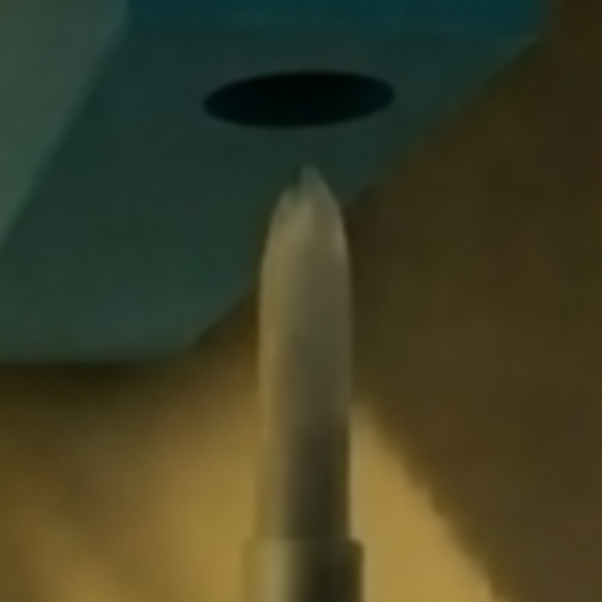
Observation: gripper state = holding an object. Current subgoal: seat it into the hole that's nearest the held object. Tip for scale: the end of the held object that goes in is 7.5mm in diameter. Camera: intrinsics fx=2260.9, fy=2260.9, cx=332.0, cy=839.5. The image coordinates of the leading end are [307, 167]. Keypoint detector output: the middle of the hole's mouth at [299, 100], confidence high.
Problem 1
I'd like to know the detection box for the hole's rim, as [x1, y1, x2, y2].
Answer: [202, 71, 395, 128]

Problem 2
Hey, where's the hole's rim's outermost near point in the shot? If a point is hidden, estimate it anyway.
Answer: [297, 71]

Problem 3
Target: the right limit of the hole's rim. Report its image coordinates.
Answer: [396, 95]

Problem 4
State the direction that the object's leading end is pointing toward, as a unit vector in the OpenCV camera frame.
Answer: [0.01, -0.99, -0.11]

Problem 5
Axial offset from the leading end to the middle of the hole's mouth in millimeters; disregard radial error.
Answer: 5.2 mm

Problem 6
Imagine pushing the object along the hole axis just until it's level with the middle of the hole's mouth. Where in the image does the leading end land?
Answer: [302, 79]

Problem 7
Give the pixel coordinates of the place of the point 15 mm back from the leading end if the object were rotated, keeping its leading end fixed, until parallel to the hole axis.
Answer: [320, 421]

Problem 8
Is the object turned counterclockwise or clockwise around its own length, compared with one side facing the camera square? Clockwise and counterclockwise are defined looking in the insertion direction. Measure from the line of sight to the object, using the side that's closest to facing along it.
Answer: clockwise

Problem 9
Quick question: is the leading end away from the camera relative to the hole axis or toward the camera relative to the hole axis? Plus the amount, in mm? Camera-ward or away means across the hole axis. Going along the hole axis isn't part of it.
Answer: toward, 4.5 mm

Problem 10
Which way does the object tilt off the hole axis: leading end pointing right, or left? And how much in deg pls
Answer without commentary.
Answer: right, 4°

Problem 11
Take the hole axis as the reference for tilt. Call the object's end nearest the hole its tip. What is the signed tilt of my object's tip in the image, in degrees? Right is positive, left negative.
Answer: 4°
